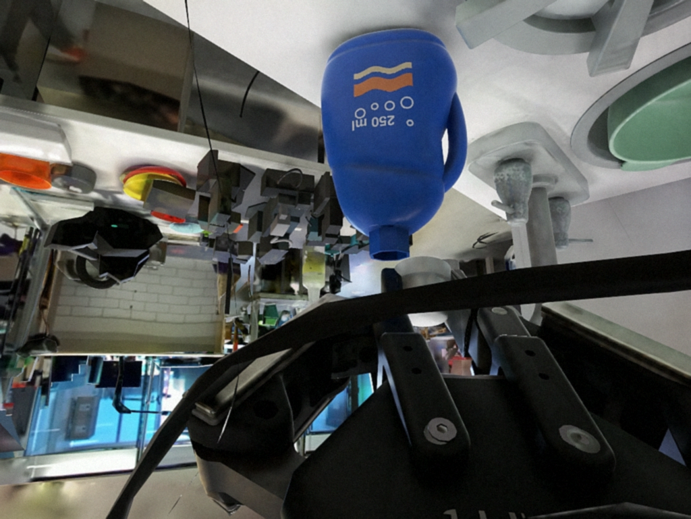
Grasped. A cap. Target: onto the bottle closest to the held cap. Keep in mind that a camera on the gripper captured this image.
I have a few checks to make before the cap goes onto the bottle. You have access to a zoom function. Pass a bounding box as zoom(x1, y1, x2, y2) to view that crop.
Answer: zoom(330, 170, 520, 360)
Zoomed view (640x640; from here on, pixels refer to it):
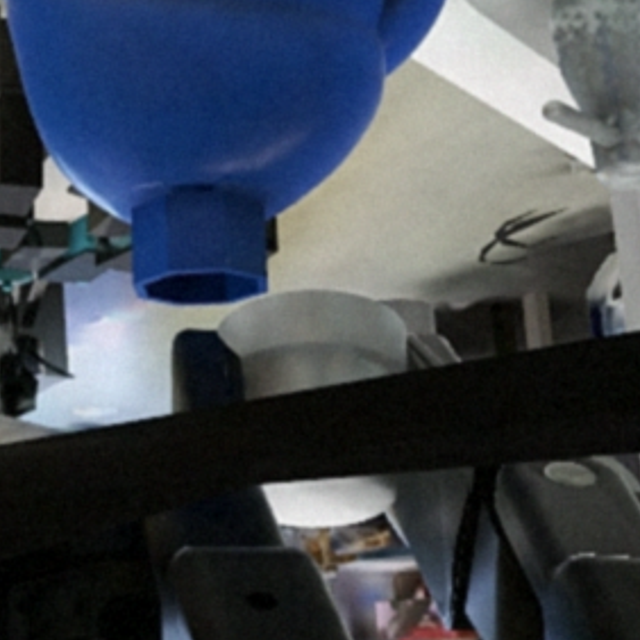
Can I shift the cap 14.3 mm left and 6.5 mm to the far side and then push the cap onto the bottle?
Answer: Not yet. Tilt the cap's back end 15° to the far side, pivoting on its leading end. Then make that move, and push it straight on.
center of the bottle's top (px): (201, 288)
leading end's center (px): (309, 335)
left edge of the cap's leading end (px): (213, 338)
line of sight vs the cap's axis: 62°
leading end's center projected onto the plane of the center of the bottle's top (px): (305, 270)
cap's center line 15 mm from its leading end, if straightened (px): (315, 447)
